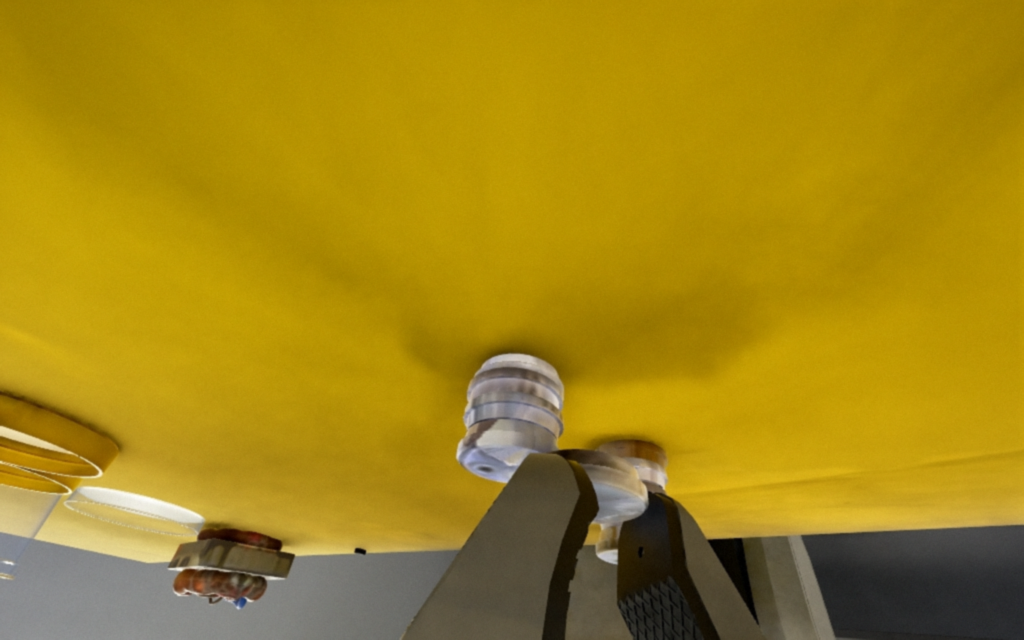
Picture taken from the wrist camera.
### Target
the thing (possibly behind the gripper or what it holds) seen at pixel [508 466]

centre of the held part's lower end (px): (582, 472)
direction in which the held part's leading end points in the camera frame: [0.12, -0.72, 0.68]
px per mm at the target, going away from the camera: 1.6
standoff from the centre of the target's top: 2.7 mm
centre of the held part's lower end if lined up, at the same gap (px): (507, 477)
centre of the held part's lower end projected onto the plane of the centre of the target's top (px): (582, 460)
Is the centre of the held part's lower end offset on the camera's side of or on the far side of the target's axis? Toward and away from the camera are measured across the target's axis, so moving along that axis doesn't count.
camera's side
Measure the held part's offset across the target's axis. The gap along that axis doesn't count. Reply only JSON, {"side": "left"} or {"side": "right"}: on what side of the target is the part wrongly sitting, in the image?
{"side": "right"}
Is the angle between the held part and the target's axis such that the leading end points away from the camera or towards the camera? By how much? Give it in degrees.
1.4° away
